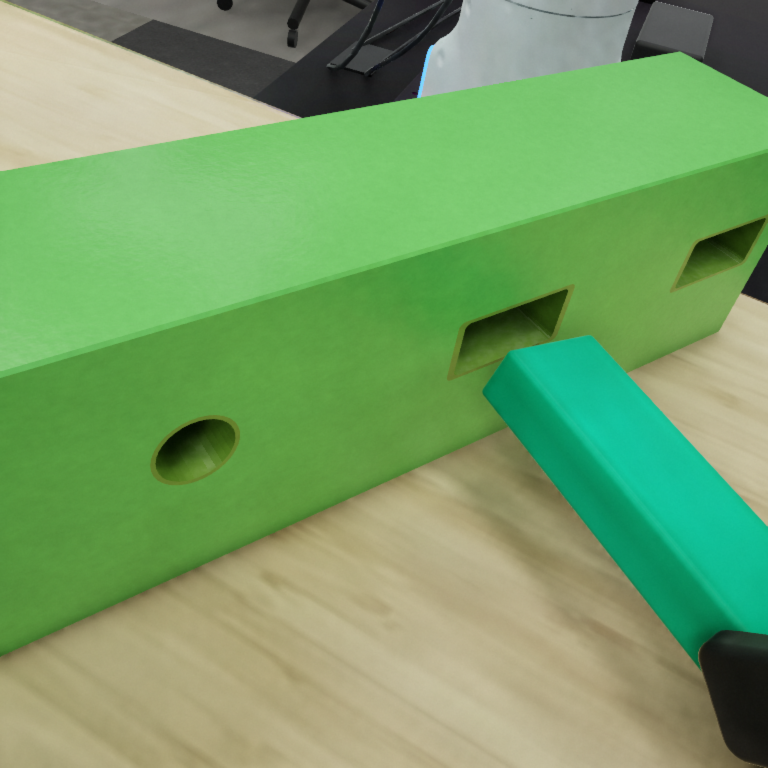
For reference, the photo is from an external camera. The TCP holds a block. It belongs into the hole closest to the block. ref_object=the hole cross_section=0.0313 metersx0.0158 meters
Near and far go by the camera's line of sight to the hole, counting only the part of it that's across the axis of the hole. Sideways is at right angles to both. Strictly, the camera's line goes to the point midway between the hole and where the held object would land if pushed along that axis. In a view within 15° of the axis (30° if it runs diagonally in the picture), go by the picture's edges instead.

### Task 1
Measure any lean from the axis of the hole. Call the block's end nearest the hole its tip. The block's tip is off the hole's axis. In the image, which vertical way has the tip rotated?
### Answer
Up
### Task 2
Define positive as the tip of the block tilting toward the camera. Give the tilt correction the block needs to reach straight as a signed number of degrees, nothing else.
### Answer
-5
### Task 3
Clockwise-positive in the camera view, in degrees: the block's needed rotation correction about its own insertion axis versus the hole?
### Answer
-13°
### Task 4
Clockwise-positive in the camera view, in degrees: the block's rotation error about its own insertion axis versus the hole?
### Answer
13°
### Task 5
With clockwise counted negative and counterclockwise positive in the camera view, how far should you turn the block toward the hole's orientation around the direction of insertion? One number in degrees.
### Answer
+13°
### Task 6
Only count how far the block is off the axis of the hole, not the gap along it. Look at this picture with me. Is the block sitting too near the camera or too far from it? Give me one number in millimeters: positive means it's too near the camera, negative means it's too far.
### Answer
-1.6 mm
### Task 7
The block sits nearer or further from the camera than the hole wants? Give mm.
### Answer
Further, 1.6 mm.
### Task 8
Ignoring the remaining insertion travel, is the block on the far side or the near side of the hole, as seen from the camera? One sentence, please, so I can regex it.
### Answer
It is on the far side.
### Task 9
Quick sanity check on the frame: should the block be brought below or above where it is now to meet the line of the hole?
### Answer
Above
